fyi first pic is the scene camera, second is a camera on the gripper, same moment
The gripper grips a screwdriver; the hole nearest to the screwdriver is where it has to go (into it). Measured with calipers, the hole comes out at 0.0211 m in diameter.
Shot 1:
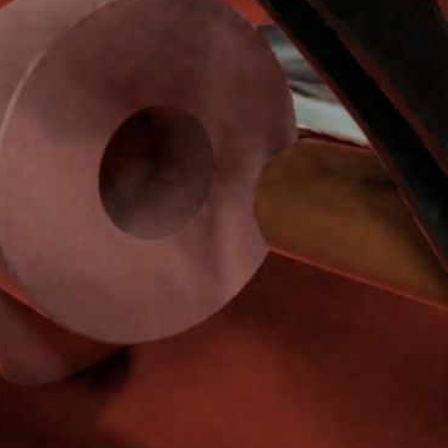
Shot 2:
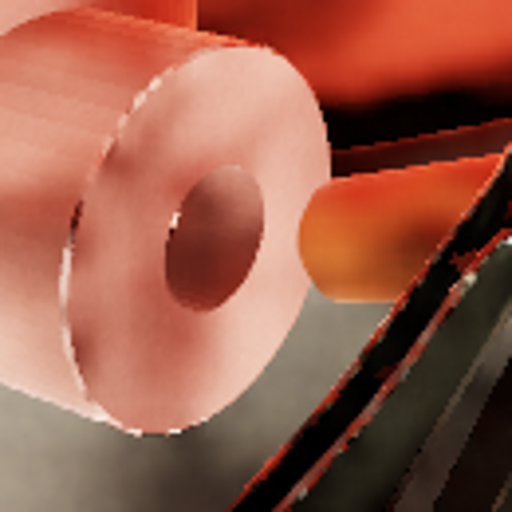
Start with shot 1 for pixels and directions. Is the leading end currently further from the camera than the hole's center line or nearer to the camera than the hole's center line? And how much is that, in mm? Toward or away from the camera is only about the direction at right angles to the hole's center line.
5.2 mm further
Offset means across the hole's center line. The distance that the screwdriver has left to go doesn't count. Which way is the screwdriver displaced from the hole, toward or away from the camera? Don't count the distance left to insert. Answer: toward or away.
away
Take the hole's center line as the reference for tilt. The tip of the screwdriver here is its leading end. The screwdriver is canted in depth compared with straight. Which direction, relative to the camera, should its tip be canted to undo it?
Away from the camera
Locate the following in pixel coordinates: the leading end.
[268, 188]
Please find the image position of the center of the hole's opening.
[157, 173]
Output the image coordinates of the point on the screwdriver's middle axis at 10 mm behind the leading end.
[334, 207]
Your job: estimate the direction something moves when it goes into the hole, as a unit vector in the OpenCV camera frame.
[-0.40, -0.23, 0.88]
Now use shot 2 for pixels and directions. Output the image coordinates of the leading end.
[318, 243]
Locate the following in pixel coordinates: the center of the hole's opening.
[217, 239]
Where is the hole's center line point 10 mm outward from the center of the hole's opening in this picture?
[275, 256]
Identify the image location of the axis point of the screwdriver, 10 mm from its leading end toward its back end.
[379, 237]
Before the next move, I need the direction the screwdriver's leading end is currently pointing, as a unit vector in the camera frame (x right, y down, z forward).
[-0.86, 0.13, 0.49]
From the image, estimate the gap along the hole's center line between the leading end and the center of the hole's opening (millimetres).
18.6
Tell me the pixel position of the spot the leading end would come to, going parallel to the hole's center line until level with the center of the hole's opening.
[205, 211]
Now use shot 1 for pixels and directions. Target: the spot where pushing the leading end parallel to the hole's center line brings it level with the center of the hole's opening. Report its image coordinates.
[188, 167]
